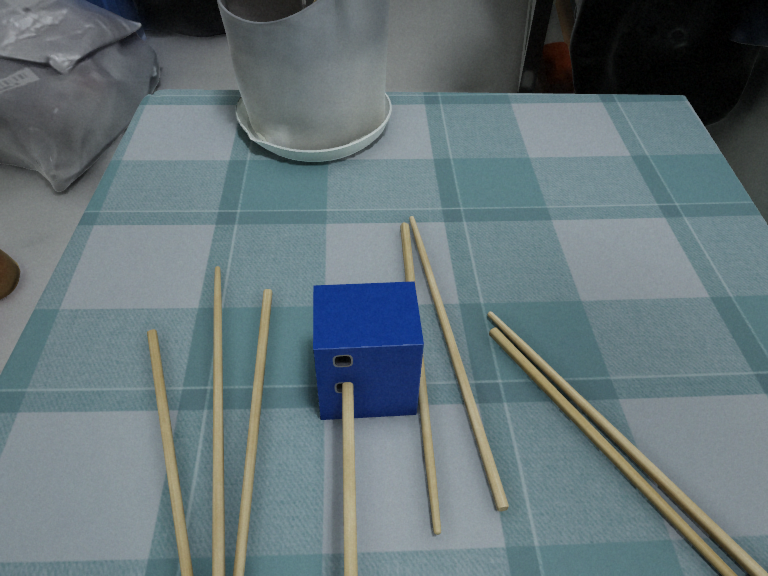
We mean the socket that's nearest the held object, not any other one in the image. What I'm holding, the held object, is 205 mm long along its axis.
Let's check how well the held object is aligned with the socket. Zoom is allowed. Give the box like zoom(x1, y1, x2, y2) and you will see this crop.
zoom(300, 340, 400, 440)
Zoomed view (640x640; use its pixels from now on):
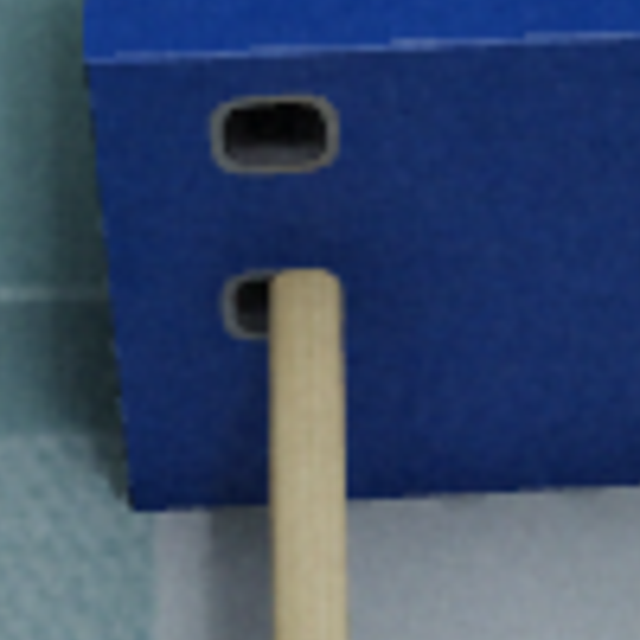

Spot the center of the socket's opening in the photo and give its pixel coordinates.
[282, 305]

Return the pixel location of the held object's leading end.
[304, 291]

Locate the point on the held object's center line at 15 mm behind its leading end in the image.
[307, 454]

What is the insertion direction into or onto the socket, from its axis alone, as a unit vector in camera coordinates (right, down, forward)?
[-0.07, -0.72, 0.69]

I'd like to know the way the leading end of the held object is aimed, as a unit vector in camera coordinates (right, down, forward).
[-0.06, -0.64, 0.77]

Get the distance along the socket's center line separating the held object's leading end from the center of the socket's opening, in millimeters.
2

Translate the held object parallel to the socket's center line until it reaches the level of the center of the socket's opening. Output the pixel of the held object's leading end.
[303, 263]

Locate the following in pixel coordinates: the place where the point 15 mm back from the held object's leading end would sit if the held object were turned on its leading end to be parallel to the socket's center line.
[312, 469]

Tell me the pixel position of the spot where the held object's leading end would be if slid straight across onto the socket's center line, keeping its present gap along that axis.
[283, 332]

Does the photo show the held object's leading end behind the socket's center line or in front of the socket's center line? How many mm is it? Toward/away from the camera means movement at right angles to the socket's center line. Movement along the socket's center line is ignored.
5 mm in front

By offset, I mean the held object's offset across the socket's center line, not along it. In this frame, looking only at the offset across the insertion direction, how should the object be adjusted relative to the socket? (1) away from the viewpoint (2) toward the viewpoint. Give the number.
1

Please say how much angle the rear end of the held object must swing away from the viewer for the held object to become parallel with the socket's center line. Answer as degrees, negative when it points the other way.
7

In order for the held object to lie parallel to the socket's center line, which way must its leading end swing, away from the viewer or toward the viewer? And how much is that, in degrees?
7 deg toward
